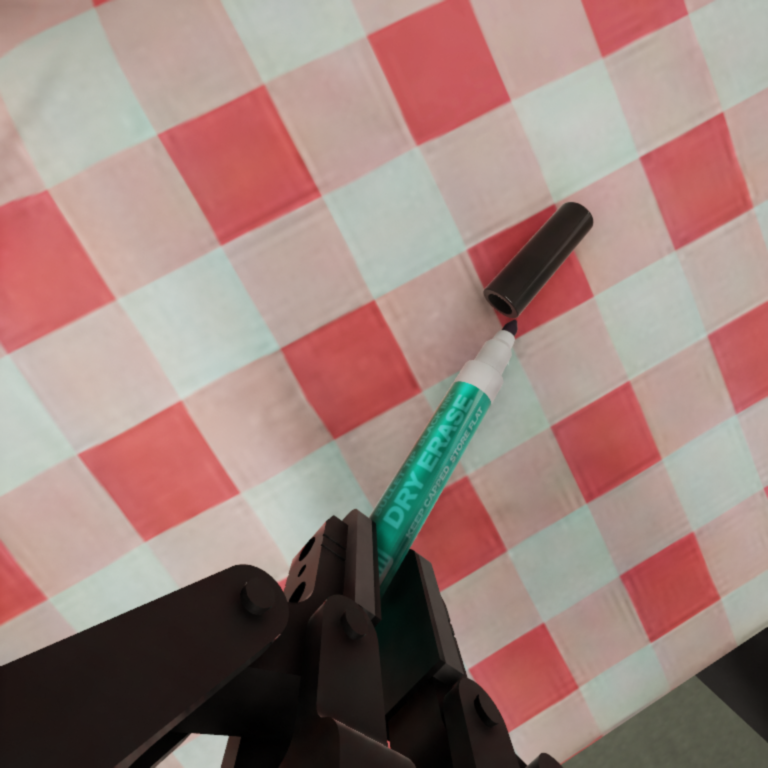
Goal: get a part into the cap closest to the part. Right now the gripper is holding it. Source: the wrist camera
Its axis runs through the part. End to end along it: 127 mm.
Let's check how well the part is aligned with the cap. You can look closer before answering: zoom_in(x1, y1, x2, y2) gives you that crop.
zoom_in(470, 260, 610, 400)
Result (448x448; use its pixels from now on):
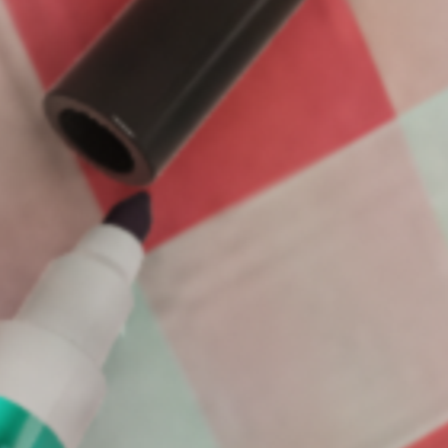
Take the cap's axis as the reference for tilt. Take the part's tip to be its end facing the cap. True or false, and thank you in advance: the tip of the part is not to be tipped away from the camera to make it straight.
True
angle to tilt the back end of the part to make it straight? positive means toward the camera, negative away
-20°
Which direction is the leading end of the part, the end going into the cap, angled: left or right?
left
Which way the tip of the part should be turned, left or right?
It should be turned to the right.
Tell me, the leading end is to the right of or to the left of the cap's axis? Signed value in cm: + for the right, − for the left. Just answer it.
0.8
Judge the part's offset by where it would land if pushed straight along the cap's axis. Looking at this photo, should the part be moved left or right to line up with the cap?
It should be moved left.
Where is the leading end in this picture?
(145, 194)
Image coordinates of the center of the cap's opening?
(95, 141)
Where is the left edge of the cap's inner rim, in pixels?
(59, 112)
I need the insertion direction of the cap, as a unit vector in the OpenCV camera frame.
[0.66, -0.75, 0.00]
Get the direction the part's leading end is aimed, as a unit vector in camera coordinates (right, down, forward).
[0.54, -0.76, 0.35]
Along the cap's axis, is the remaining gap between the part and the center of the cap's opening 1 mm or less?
Yes
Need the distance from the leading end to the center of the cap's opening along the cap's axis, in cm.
0.1 cm
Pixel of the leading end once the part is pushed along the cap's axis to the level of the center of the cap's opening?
(150, 188)
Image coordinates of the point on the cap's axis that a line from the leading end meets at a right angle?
(90, 147)
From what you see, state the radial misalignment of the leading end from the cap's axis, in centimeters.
0.8 cm
